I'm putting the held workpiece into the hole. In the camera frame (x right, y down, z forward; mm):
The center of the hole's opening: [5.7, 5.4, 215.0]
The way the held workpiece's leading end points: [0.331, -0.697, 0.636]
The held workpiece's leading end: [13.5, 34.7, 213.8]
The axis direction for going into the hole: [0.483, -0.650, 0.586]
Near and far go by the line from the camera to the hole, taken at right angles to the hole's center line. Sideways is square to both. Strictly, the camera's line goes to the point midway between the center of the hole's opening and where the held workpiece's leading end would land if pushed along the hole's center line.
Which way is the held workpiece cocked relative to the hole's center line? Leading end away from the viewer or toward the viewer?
away
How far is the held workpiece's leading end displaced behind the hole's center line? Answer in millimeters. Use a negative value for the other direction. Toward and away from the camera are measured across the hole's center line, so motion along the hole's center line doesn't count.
13
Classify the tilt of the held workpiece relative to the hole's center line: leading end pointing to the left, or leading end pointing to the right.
left
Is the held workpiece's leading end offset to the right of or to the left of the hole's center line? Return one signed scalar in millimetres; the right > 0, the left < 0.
22
